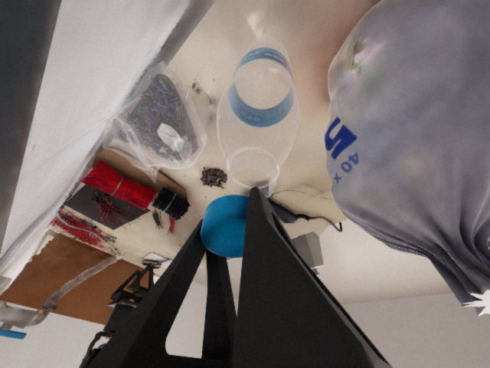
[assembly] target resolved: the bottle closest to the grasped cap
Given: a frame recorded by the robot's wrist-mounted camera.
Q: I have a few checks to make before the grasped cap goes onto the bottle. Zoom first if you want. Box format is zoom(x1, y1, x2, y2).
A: zoom(180, 140, 320, 280)
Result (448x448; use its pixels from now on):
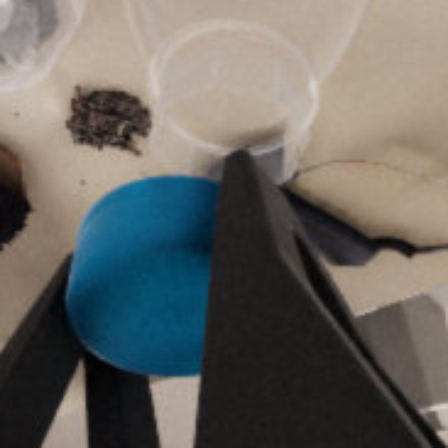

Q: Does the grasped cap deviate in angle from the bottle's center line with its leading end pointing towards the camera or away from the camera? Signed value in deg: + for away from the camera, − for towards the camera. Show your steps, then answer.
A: If it were straight, the grasped cap would be seen about 56° from end-on
It's seen about 47° from end-on
Its rear end leans 56 - 47 = 9° towards the camera, so its leading end points away from the camera
Answer: +9

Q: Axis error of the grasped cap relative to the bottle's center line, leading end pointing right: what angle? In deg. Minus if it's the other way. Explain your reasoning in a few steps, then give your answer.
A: Leading end at (175, 248)
10 mm back along its center line: (173, 296)
If it were straight, that would be at (166, 301)
The difference has a component of 6.3 px right
At about 6.45 px/mm, that's 6.3 / 6.45 = 1.0 mm
Its rear end leans asin(1.0 / 10) = 6° that way, so its leading end points left
Answer: -6

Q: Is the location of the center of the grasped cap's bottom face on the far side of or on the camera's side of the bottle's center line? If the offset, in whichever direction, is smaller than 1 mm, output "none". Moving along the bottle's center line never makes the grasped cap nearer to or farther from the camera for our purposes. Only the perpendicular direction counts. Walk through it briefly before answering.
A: Leading end at (175, 248), bottle at (226, 144)
Gap along the axis ≈ 12.7 mm
Pushed straight on, it lands at (185, 190)
Its miss has a component of 51.2 px away from the camera
Scale that way ≈ 3.87 px/mm
Offset = 51.2 / 3.87 = 13.2 mm
Answer: far side

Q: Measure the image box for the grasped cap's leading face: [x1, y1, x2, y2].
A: [77, 173, 273, 311]

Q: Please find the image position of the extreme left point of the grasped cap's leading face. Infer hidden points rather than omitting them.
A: (77, 241)

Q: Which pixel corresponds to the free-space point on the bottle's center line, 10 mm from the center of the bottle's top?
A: (221, 190)

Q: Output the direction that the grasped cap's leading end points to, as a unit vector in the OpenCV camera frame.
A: [-0.01, -0.60, 0.80]

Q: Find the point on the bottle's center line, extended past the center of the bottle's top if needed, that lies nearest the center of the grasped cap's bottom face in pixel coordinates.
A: (219, 204)

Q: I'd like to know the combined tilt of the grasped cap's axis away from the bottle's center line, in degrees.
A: 11 degrees

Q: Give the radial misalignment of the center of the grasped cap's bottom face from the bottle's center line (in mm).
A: 14.5 mm
